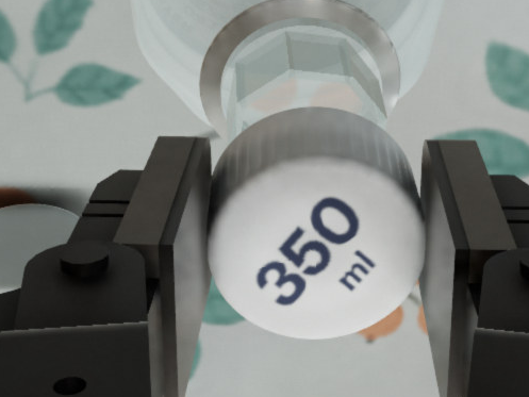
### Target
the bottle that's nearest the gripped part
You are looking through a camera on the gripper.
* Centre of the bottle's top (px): (307, 137)
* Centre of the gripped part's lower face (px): (312, 198)
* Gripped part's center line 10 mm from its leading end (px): (315, 236)
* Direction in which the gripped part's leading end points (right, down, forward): [-0.03, -0.46, 0.89]

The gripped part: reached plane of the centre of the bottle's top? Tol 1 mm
No
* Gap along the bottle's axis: 11.5 mm
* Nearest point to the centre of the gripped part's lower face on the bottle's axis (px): (312, 183)
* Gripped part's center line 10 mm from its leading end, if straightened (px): (317, 243)
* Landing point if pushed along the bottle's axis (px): (306, 151)

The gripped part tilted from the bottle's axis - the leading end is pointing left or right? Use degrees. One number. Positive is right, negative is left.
+1

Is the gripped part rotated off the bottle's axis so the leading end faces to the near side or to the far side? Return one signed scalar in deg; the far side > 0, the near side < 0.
+7

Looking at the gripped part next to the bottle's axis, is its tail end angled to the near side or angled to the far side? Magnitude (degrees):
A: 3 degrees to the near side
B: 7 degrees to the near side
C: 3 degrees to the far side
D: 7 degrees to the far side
B

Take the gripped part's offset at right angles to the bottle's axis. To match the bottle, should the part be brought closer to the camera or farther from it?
Closer

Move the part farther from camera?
No
